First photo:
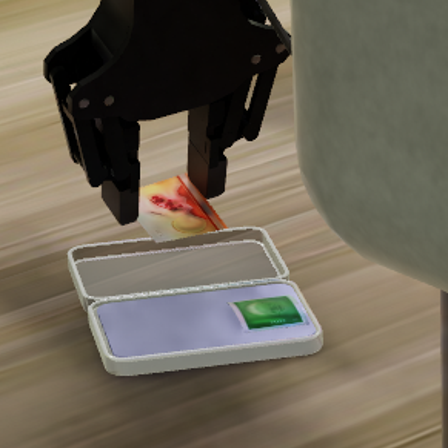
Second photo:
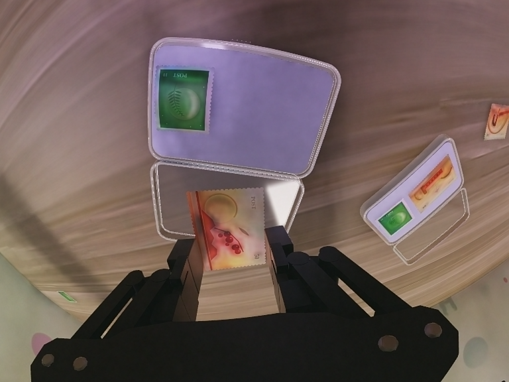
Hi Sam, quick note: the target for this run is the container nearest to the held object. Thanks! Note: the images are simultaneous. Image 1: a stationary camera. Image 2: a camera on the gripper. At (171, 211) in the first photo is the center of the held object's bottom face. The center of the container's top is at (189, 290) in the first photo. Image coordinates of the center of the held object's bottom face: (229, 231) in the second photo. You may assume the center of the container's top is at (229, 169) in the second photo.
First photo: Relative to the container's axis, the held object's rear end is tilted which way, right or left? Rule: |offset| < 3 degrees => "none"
none
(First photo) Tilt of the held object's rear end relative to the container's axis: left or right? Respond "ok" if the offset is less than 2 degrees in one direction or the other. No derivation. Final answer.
ok
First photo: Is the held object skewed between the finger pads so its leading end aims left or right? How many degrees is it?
Unclear from this view: probably between 21 degrees left and 52 degrees right. A closer look or another angle would help.
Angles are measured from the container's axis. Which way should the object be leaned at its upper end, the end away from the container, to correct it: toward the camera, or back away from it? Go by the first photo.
Back away from it
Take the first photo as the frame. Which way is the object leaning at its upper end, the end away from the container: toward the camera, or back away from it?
Toward the camera
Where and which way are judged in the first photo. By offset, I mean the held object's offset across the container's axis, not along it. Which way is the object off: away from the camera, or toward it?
away
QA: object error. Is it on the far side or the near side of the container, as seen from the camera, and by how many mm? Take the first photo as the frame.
Far side, 12.9 mm
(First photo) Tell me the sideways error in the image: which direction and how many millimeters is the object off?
Left, 5.1 mm
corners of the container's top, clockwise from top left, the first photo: (64, 247), (262, 224), (327, 338), (107, 364)
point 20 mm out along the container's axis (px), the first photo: (187, 242)
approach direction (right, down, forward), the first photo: [0.07, 0.90, 0.43]
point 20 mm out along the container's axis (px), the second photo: (226, 193)
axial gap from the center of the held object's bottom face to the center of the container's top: 28.3 mm
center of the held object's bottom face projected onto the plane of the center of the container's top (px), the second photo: (232, 192)
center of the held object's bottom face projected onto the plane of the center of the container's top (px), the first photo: (175, 278)
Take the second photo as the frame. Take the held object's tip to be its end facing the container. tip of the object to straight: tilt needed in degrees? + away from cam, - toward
-13°
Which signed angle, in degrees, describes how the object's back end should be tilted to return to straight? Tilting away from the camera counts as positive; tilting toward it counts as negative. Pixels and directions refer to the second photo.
+13°
